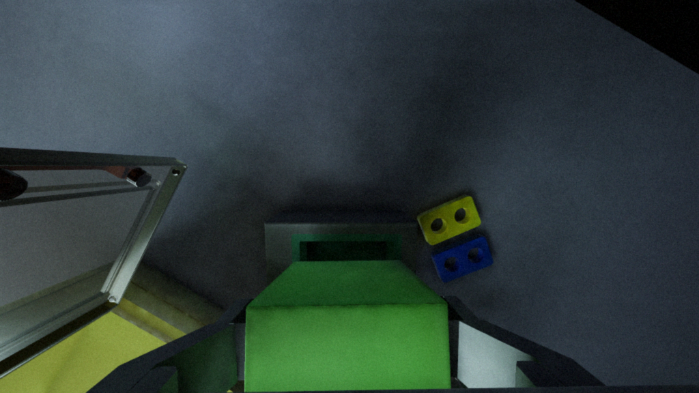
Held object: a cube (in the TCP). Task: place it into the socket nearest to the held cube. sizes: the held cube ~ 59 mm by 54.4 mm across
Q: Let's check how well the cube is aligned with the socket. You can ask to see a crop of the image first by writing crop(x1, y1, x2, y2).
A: crop(220, 153, 460, 393)
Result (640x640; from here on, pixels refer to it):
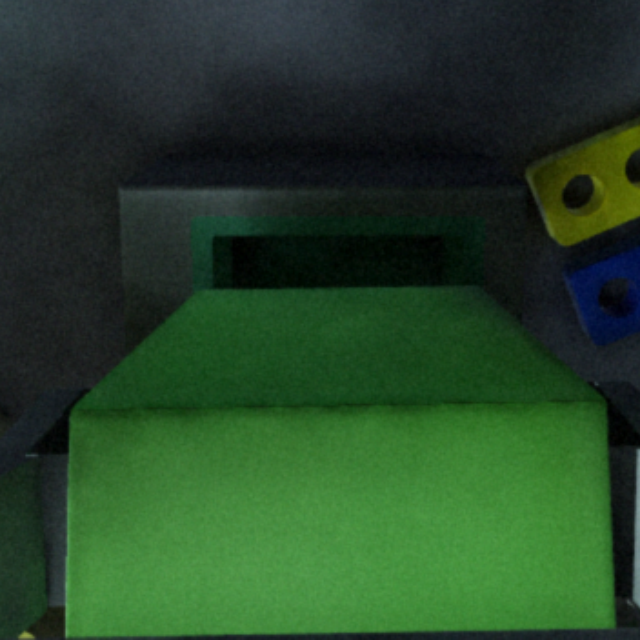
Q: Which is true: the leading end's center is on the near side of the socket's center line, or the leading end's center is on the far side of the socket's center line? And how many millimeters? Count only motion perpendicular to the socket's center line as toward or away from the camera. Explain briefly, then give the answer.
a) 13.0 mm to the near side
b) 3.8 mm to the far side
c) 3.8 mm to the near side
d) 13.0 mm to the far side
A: Leading end at (339, 422), socket at (338, 345)
Gap along the axis ≈ 24.4 mm
Pushed straight in, it lands at (338, 360)
Its miss has a component of 14.6 px to the far side
Scale that way ≈ 3.87 px/mm
Offset = 14.6 / 3.87 = 3.8 mm
=> b
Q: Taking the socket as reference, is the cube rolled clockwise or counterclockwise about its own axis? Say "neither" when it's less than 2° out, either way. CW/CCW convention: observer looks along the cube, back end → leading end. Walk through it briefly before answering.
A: Across its leading end, its midline runs from (195, 424) to (483, 419)
Matched to the socket, that would run from (195, 422) to (483, 421)
So it's rolled about 1° counterclockwise
=> neither
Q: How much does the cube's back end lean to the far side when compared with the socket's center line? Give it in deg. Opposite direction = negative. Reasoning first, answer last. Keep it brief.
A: If it were straight, the cube would be seen about 34° from end-on
It's seen about 22° from end-on
Its back end leans 34 - 22 = 12° to the near side, so its leading end points to the far side
=> -12
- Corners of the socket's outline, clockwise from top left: (212, 235), (464, 235), (458, 449), (217, 451)
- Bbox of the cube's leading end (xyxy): [194, 284, 487, 564]
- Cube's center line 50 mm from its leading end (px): (341, 594)
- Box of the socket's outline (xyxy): [212, 235, 464, 451]
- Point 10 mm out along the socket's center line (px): (338, 367)
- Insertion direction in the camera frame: [-0.02, -0.13, 0.99]
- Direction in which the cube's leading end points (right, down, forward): [-0.01, 0.07, 1.00]
